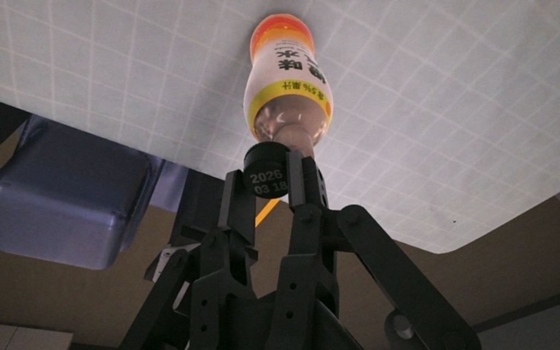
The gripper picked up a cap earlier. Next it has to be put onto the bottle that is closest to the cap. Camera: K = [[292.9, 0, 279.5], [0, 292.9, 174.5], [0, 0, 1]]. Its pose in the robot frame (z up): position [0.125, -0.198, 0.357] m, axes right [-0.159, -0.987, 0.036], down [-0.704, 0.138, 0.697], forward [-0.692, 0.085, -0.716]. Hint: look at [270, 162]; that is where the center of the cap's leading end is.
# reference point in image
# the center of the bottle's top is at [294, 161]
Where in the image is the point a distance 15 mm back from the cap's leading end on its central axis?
[268, 180]
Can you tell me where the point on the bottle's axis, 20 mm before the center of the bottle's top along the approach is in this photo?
[296, 184]
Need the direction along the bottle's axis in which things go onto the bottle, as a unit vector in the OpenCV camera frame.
[-0.04, -0.70, 0.72]
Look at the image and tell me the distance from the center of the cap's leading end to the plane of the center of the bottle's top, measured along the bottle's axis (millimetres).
6 mm
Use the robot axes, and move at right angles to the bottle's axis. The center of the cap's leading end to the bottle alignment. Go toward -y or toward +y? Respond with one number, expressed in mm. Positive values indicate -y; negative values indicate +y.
13
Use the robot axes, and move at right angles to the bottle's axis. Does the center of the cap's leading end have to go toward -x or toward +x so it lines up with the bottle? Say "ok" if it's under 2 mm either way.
-x
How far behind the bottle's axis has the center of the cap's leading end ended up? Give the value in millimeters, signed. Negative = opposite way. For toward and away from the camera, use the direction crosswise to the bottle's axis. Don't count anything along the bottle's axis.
-5
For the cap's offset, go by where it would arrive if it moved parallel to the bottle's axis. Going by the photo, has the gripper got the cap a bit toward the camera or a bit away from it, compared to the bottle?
A bit toward the camera, 5 mm.
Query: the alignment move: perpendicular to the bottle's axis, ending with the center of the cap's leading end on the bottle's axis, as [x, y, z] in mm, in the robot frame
[-6.4, -13.4, 0.0]
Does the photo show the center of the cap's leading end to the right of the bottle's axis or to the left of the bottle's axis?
Left
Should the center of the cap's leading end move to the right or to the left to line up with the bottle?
Right
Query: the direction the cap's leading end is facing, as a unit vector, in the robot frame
[-0.07, -0.07, -1.00]
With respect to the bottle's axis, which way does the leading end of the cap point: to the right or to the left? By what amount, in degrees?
Right, 4°
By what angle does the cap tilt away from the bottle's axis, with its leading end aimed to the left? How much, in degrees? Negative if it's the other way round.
-4
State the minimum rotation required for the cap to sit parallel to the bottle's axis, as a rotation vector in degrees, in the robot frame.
[4, -4, 0]
